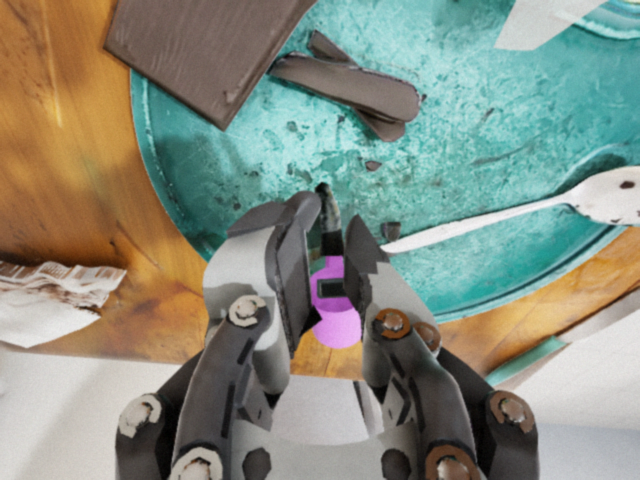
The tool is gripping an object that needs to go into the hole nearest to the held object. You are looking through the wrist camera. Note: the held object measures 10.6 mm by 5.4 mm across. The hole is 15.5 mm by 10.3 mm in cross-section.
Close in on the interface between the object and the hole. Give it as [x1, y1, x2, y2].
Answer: [240, 140, 440, 340]
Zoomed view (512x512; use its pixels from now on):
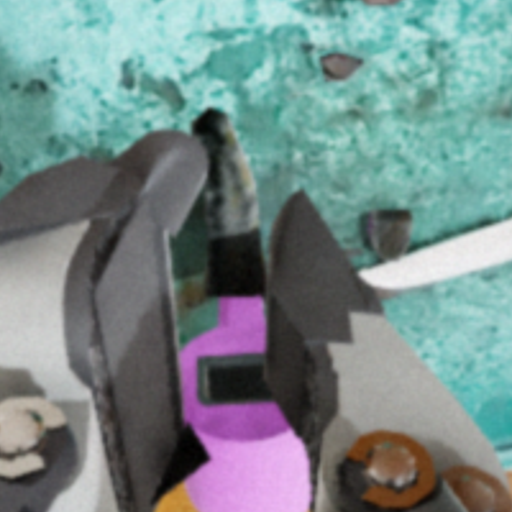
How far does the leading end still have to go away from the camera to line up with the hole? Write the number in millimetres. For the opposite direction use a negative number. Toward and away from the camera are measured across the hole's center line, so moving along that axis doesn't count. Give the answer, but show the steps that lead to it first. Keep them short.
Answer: Leading end at (235, 287), hole at (245, 378)
Gap along the axis ≈ 27.4 mm
Pushed straight in, it lands at (244, 392)
Its miss has a component of 14.5 px closer to the camera
Scale that way ≈ 4.1 px/mm
Offset = 14.5 / 4.1 = 3.5 mm
Answer: 3.5
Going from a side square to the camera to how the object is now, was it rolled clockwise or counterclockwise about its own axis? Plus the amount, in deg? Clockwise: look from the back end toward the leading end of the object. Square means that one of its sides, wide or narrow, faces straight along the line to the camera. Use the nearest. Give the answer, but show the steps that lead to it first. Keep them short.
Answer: Across its leading end, its midline runs from (204, 289) to (267, 285)
Square to the camera, that would run from (204, 291) to (267, 283)
So it's rolled about 4° clockwise
Answer: Clockwise, 4 degrees
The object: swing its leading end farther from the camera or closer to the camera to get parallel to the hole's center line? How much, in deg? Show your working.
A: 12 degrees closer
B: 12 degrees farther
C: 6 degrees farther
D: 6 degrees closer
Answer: Leading end at (235, 287)
30 mm back along its center line: (220, 165)
If it were straight, that would be at (222, 135)
The difference has a component of 25.9 px closer to the camera
At about 4.02 px/mm, that's 25.9 / 4.02 = 6.4 mm
Its back end leans asin(6.4 / 30) = 12° that way, so its leading end points farther from the camera
Answer: A
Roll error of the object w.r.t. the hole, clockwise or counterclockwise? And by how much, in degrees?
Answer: Clockwise, 1 degree
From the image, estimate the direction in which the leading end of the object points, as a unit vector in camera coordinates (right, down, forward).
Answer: [0.10, 0.59, 0.80]
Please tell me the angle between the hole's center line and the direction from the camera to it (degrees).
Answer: 40 degrees
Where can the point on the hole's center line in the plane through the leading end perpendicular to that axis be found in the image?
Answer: (236, 273)
